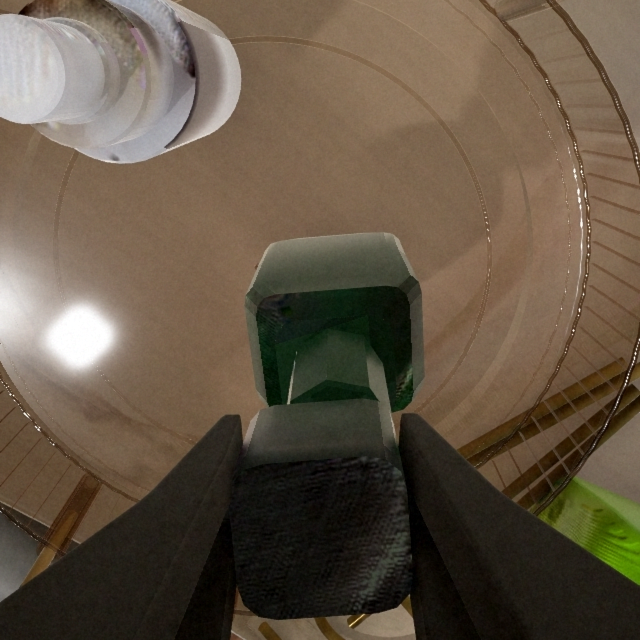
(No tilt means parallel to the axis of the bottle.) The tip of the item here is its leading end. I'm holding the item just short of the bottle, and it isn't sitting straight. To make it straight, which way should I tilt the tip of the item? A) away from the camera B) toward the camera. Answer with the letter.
B
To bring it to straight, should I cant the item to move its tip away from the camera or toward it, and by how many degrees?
Tip toward the camera, 14°
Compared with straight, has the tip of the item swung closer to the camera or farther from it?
farther
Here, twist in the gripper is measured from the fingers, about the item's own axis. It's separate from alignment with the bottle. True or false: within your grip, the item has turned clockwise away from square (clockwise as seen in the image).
False
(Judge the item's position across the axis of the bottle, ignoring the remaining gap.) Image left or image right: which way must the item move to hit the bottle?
Image right
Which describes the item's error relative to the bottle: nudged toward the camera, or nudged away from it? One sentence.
It's nudged away from the camera.
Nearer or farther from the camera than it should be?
farther
